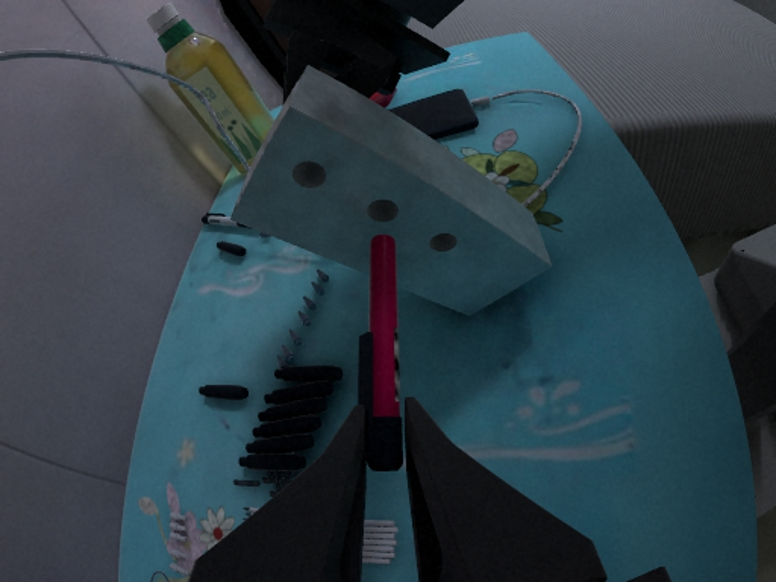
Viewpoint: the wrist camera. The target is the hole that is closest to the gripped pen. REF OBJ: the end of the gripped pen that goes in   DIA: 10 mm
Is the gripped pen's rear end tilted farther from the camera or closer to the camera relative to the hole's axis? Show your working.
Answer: Leading end at [382, 241]
50 mm back along its center line: [384, 367]
If it were straight, that would be at [384, 361]
The difference has a component of 7.1 px farther from the camera
At about 1.16 px/mm, that's 7.1 / 1.16 = 6.1 mm
Its rear end leans asin(6.1 / 50) = 7° that way, so its leading end points closer to the camera
Answer: farther
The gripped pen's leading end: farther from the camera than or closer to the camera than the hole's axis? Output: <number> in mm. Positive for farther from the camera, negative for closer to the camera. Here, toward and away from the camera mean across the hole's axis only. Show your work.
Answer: Leading end at [382, 241], hole at [382, 211]
Gap along the axis ≈ 13.0 mm
Pushed straight in, it lands at [382, 217]
Its miss has a component of 6.8 px farther from the camera
Scale that way ≈ 1.74 px/mm
Offset = 6.8 / 1.74 = 3.9 mm
Answer: 3.9
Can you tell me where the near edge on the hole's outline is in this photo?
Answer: [382, 199]
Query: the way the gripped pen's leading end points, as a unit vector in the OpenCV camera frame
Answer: [-0.01, -0.89, 0.45]
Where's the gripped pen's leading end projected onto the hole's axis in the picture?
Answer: [383, 234]
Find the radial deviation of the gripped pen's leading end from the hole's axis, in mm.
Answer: 3.9
